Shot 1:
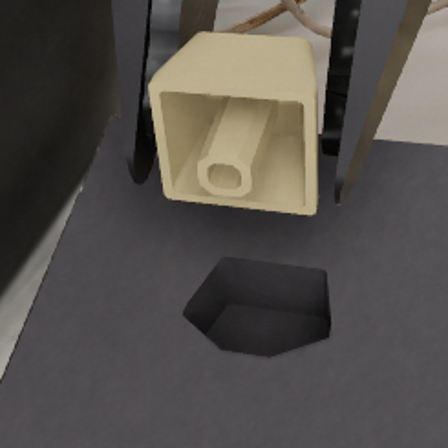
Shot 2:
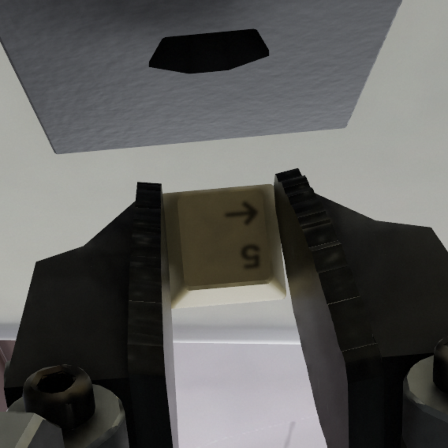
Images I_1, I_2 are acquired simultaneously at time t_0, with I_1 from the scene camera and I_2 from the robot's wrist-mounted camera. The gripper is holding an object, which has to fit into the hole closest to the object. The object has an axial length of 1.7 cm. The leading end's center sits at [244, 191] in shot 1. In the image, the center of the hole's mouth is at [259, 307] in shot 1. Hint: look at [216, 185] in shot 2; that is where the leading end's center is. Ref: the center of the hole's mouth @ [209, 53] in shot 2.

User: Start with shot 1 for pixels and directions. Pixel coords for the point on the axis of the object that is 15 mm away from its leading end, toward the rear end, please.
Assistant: [237, 85]
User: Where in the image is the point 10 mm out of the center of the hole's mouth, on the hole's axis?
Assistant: [255, 256]
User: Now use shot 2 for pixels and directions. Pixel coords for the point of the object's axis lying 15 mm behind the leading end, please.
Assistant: [226, 286]
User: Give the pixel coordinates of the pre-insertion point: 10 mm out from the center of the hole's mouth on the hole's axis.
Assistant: [215, 116]
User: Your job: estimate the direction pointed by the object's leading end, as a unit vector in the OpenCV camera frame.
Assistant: [-0.08, -0.96, 0.27]
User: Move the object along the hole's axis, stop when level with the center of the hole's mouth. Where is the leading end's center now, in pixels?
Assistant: [203, 52]
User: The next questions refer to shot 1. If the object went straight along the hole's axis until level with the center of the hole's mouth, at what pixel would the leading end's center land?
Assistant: [254, 302]
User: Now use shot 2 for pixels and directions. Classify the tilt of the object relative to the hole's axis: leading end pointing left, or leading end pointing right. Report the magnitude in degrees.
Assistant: 0°
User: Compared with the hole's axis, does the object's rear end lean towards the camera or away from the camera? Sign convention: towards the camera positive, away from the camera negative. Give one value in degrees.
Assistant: 3
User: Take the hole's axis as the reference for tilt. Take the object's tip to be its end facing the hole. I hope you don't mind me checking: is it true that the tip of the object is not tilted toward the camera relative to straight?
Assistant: Yes
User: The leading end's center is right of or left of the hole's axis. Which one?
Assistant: left
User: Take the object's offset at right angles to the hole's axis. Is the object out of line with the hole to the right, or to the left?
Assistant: left
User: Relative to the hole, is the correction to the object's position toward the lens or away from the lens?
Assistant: Away from the lens
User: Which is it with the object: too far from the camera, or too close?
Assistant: Too close to the camera, 0.6 mm.
